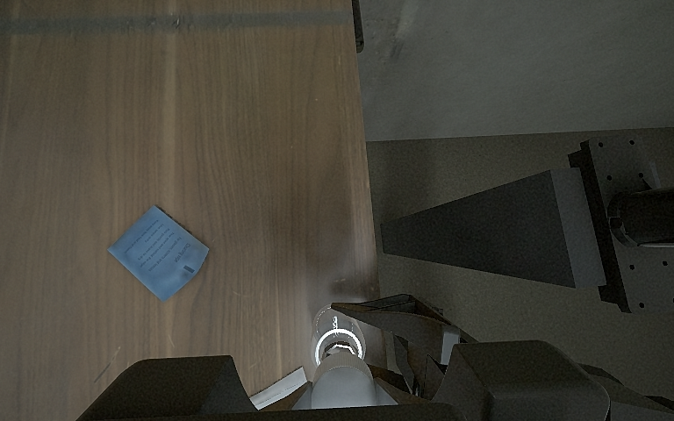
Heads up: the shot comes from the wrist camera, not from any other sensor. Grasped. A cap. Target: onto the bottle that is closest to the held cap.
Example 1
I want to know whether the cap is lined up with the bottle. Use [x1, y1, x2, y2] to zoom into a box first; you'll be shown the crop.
[270, 301, 390, 421]
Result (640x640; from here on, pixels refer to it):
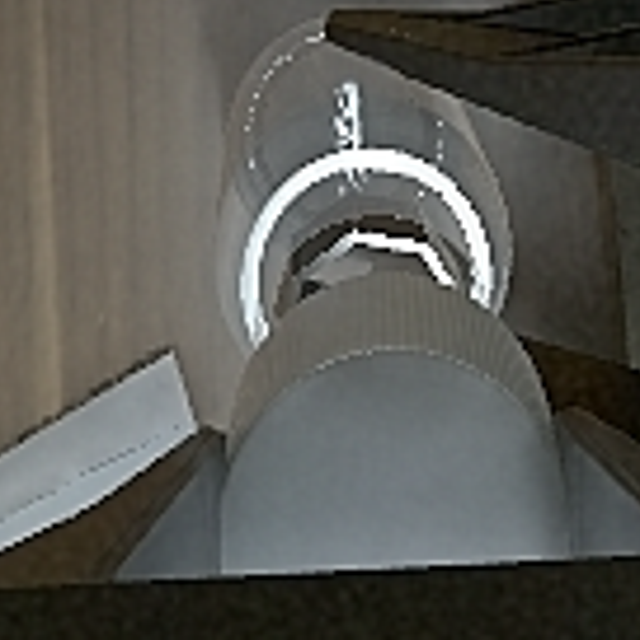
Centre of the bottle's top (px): (373, 332)
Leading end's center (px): (390, 445)
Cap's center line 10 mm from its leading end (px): (393, 500)
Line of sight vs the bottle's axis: 25.7°
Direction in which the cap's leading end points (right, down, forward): [0.00, 0.15, 0.99]
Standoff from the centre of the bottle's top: 25.4 mm
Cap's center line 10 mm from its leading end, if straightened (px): (398, 502)
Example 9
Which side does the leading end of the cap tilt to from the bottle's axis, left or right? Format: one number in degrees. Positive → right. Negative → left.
2.8
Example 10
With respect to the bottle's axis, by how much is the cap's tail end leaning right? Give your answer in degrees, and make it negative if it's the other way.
-2.8
